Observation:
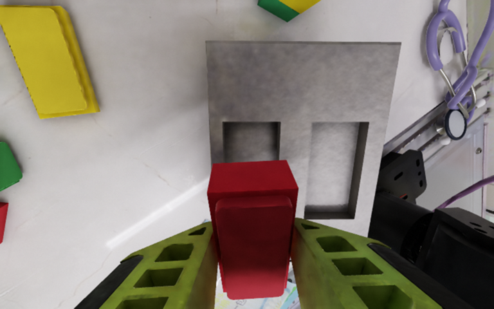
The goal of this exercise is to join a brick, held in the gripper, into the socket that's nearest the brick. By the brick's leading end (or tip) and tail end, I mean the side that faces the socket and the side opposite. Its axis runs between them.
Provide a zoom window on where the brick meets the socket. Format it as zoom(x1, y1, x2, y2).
zoom(130, 29, 410, 309)
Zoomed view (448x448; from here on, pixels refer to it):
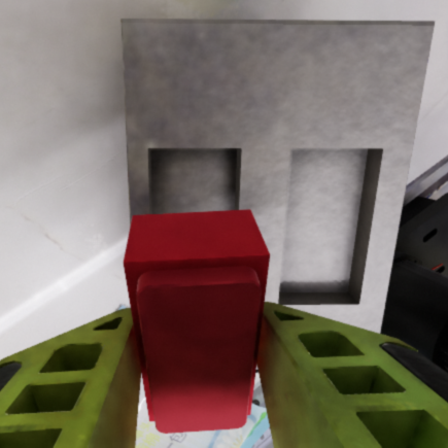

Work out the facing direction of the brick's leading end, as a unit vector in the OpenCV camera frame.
[-0.05, -0.49, 0.87]

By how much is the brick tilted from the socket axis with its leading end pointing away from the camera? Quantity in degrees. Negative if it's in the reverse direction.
-15

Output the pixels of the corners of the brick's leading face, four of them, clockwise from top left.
[132, 214], [251, 208], [239, 359], [152, 364]

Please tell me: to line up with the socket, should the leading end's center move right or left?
Right

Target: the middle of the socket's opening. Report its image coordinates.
[194, 231]

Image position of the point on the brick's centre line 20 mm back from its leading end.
[199, 356]

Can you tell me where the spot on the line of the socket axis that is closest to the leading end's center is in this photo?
[198, 269]

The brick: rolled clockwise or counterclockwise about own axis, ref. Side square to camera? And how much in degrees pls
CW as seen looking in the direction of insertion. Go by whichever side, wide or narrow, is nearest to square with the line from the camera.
Clockwise, 2°

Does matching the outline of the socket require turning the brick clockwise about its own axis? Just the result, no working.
Yes

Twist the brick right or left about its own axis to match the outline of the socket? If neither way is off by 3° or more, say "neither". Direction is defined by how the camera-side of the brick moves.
neither

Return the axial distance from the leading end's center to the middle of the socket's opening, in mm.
34.3 mm

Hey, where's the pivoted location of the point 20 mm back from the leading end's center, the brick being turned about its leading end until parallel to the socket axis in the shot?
[197, 341]

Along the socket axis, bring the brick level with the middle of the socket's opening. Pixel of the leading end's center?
[191, 254]

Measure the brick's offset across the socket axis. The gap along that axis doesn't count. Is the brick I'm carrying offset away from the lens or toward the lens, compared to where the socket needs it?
It's offset away from the lens.

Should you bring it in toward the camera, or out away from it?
In toward the camera

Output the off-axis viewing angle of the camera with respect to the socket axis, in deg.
20°

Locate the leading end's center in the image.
[194, 298]
